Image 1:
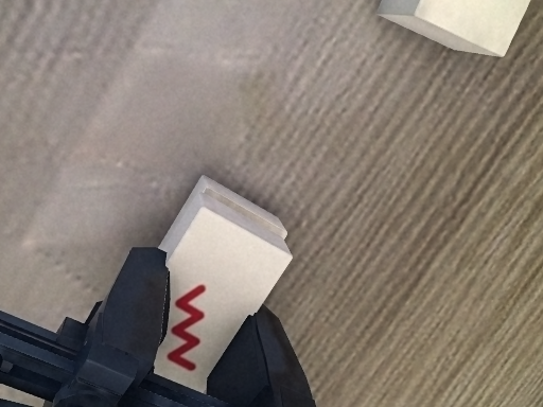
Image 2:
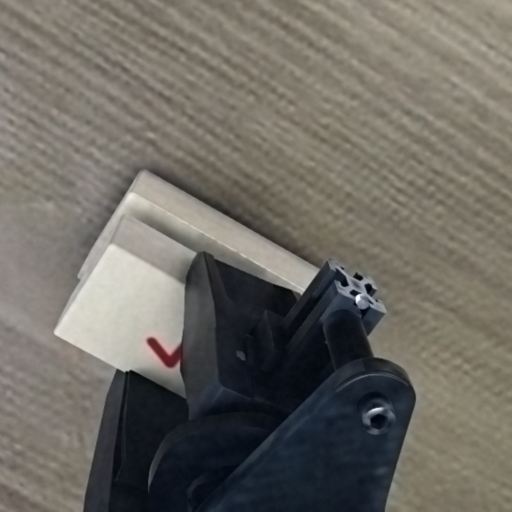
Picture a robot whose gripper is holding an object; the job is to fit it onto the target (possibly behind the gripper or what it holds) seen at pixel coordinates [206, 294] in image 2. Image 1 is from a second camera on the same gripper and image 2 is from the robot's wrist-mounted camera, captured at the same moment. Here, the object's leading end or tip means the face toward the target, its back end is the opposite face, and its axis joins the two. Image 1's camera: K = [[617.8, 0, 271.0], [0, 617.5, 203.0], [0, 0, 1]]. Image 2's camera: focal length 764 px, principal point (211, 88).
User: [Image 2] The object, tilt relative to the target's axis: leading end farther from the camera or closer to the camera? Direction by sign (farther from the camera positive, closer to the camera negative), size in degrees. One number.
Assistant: -0.8
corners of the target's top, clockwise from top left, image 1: (205, 185), (291, 232), (190, 390), (103, 353)
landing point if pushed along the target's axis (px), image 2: (203, 304)
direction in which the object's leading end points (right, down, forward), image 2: [0.11, -0.33, 0.94]
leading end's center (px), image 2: (201, 313)
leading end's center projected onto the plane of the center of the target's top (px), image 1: (188, 291)
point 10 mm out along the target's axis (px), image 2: (200, 318)
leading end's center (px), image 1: (189, 297)
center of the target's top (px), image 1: (197, 292)
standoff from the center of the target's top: 4 mm
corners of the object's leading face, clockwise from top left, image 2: (123, 210), (336, 330), (273, 409), (69, 297)
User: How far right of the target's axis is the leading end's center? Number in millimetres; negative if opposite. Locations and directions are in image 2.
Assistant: 0
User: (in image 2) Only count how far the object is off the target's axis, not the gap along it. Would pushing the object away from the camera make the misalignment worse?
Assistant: Yes
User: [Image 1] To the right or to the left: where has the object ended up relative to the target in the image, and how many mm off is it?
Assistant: To the left, 3 mm
